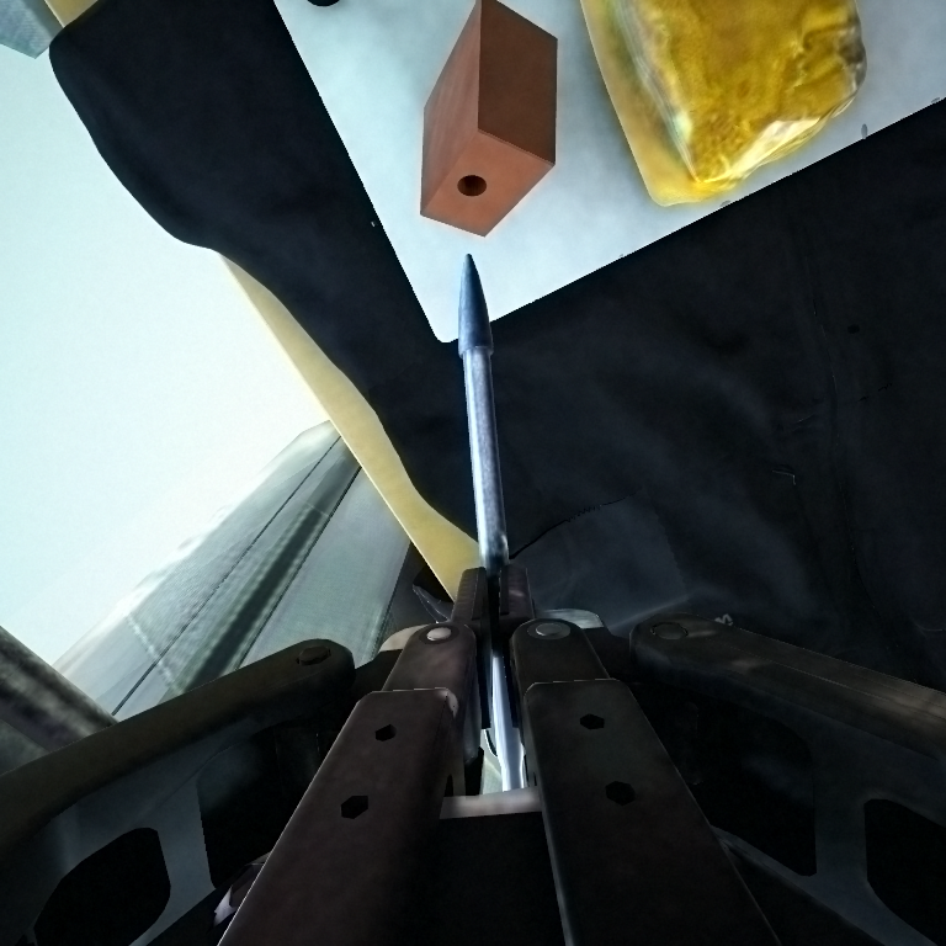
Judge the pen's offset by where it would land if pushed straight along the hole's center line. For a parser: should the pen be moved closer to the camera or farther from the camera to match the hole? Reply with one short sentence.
It should be moved farther from the camera.
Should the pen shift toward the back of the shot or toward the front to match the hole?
Toward the back
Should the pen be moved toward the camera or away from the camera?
away from the camera
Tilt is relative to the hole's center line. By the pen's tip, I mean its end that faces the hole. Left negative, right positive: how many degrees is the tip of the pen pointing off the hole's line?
-6°
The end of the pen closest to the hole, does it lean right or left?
It leans left.
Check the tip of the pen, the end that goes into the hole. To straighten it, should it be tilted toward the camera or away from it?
Toward the camera
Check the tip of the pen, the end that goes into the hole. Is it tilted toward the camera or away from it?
Away from it
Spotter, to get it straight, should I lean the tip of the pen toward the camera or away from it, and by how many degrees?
Toward the camera, 4°
